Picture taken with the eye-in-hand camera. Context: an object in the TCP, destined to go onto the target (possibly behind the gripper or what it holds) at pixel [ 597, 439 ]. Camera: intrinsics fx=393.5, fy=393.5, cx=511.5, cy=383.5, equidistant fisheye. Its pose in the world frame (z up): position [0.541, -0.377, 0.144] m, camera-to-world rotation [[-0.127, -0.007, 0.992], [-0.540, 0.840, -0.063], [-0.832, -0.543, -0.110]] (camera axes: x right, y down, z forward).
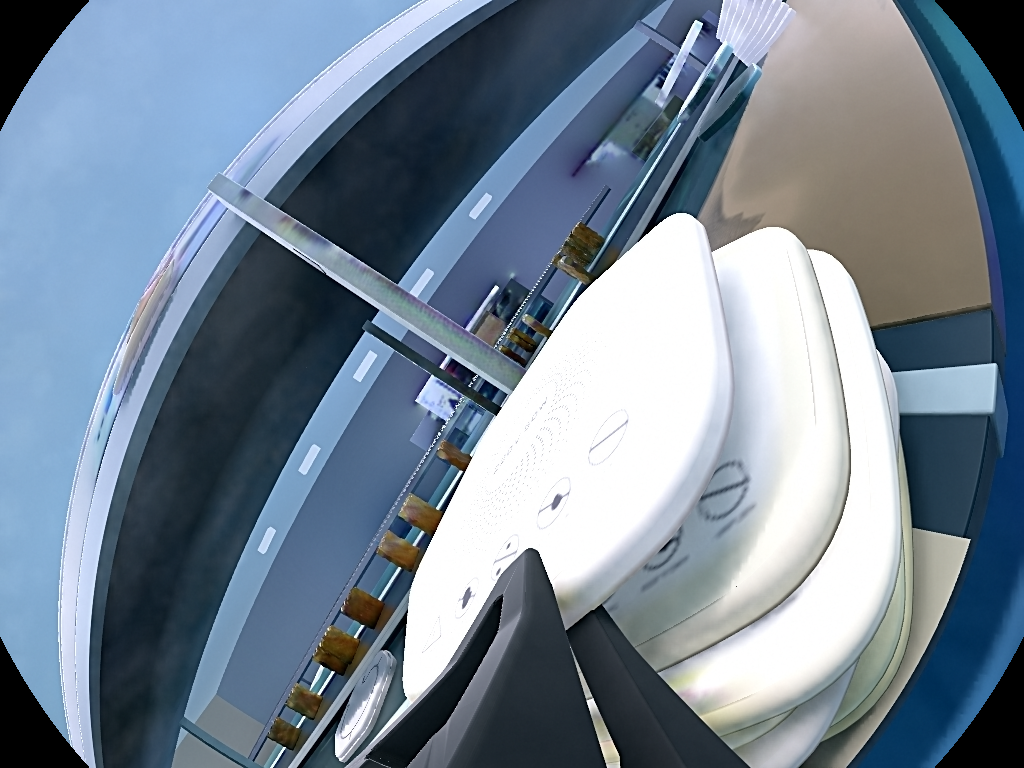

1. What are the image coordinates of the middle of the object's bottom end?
(536, 446)
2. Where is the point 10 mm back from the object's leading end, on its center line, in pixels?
(520, 436)
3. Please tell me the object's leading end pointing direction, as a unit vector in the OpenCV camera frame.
[0.84, 0.52, 0.11]
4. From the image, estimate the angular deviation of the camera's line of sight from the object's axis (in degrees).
76
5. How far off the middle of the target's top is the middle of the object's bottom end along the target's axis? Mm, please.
22 mm
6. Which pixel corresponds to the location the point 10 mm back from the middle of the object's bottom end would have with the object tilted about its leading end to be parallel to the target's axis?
(520, 435)
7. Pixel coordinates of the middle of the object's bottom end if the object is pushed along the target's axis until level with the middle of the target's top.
(571, 467)
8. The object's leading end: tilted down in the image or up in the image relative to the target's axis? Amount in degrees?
1° up
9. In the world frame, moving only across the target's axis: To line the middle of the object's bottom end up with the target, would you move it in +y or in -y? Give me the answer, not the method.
-y
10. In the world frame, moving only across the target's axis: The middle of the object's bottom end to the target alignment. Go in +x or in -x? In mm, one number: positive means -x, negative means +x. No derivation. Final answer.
10
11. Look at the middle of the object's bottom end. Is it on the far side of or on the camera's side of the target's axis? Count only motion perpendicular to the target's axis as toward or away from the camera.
far side
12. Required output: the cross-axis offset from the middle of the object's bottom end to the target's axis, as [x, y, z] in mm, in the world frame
[-9.9, -19.2, 0.0]
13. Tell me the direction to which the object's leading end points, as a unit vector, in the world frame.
[0.00, -0.02, -1.00]
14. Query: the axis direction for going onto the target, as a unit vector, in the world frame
[0.00, 0.00, -1.00]
